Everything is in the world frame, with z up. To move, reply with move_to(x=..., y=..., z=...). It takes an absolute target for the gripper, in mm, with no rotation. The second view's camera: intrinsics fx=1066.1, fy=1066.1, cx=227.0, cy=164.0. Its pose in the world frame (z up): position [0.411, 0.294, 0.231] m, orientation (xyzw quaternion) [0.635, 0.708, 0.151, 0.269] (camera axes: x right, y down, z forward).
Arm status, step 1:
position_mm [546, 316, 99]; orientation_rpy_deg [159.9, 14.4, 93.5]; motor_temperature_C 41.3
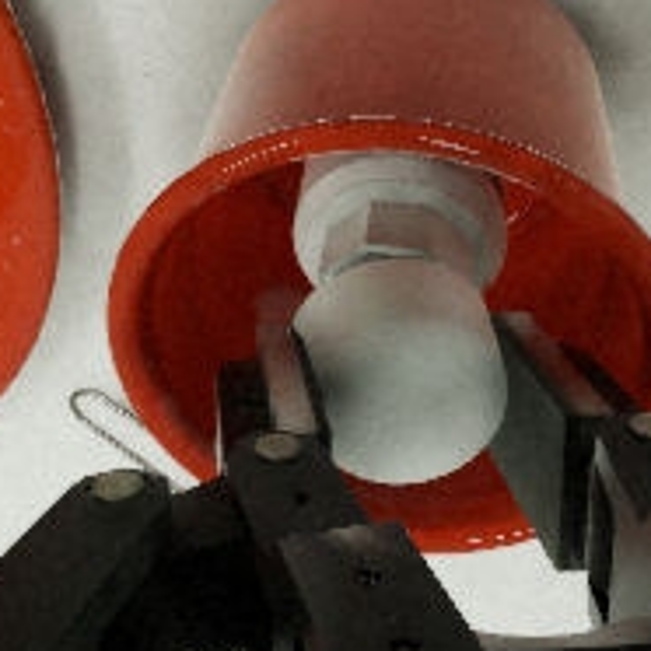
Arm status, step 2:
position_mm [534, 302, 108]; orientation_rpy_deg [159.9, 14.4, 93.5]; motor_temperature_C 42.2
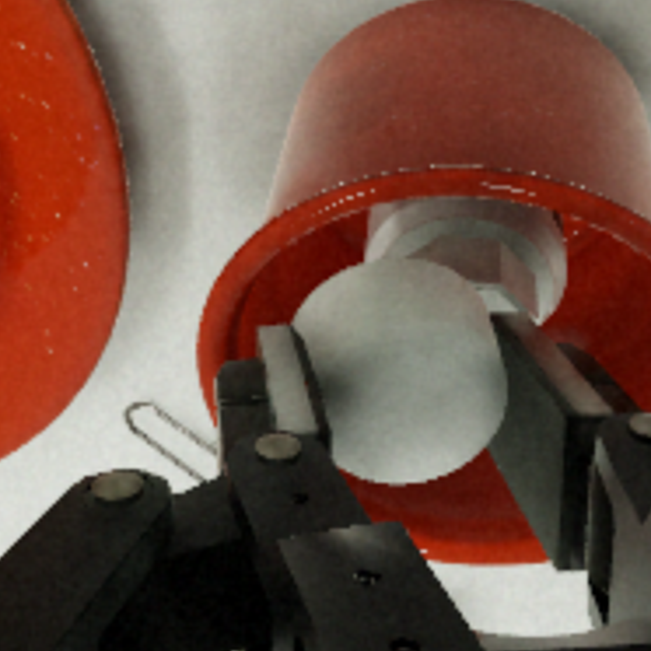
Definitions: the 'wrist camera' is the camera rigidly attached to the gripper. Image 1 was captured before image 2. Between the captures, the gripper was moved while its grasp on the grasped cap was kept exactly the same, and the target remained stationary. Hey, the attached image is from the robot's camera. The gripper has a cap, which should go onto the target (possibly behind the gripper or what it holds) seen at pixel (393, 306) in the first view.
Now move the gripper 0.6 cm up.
move_to(x=534, y=302, z=114)
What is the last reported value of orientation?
[159.9, 14.4, 93.5]
